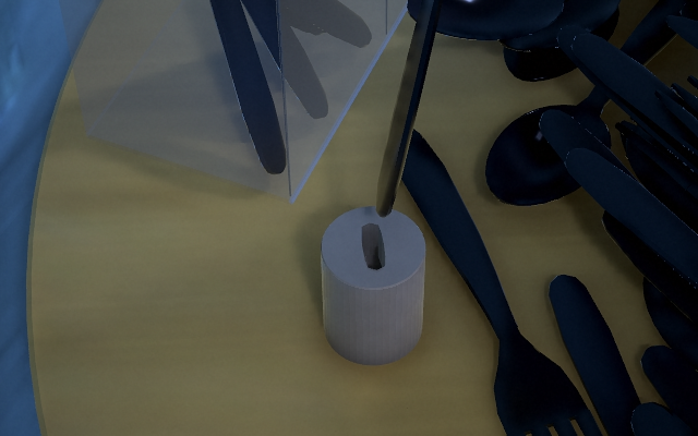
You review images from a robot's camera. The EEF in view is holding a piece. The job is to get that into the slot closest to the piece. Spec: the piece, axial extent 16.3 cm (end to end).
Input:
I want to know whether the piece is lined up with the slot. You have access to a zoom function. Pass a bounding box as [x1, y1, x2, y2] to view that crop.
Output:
[230, 60, 500, 330]
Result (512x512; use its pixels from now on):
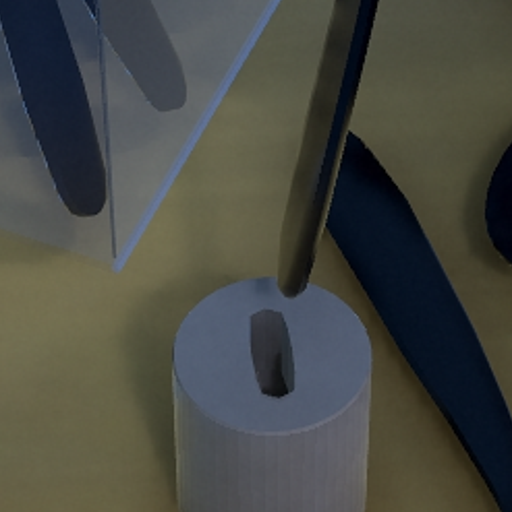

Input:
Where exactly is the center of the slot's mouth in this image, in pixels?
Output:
[271, 352]

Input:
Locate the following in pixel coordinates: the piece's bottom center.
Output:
[287, 285]

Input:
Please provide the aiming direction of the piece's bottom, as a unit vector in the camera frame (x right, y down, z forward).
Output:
[-0.14, 0.66, 0.73]

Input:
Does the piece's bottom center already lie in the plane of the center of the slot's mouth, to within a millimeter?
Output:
No

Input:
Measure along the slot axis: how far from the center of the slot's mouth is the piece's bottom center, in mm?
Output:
13.9 mm

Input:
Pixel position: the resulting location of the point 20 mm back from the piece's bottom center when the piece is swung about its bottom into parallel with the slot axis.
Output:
[288, 187]

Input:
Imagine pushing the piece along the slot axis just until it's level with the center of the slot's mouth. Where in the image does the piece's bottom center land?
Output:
[286, 348]

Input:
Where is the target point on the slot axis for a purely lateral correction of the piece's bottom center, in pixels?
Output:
[272, 289]

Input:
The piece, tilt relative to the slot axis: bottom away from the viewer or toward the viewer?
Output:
Toward

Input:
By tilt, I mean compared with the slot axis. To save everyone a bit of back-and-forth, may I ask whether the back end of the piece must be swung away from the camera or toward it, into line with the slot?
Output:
Toward

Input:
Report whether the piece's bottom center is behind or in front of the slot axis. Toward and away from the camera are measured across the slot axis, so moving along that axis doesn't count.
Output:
Behind
